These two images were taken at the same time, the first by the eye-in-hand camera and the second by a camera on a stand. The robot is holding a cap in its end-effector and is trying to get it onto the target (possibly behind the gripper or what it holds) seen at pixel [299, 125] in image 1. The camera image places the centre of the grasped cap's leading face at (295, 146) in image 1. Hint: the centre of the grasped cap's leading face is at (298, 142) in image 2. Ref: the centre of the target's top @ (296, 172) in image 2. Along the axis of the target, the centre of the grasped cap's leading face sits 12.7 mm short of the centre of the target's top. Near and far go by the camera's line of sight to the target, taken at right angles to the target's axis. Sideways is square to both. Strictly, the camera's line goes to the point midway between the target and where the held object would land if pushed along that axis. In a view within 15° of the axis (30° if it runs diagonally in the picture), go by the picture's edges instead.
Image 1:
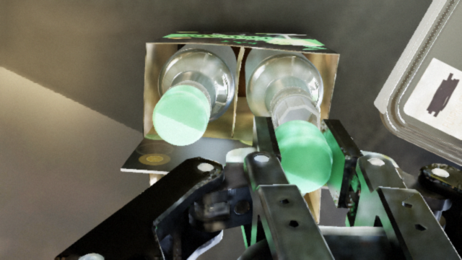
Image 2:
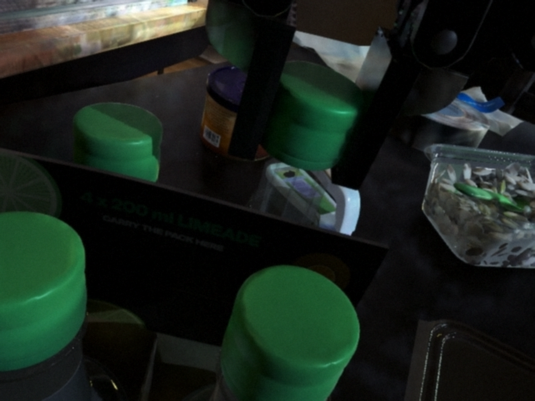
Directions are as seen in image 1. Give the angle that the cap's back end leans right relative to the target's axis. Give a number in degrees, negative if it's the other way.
0

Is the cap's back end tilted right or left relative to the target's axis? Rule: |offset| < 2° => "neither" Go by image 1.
neither

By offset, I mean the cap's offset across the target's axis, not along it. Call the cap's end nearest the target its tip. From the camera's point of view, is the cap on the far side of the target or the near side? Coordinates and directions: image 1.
The far side

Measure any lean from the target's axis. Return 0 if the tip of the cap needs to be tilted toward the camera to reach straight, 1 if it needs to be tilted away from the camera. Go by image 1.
1

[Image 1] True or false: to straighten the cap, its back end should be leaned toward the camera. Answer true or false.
true
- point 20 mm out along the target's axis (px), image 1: (306, 140)
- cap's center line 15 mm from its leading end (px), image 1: (301, 163)
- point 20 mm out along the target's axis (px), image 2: (315, 113)
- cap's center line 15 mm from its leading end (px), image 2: (316, 95)
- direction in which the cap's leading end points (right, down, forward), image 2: [-0.27, 0.72, 0.64]
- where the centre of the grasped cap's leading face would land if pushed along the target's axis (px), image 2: (286, 179)
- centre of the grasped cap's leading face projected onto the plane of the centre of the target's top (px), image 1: (291, 136)
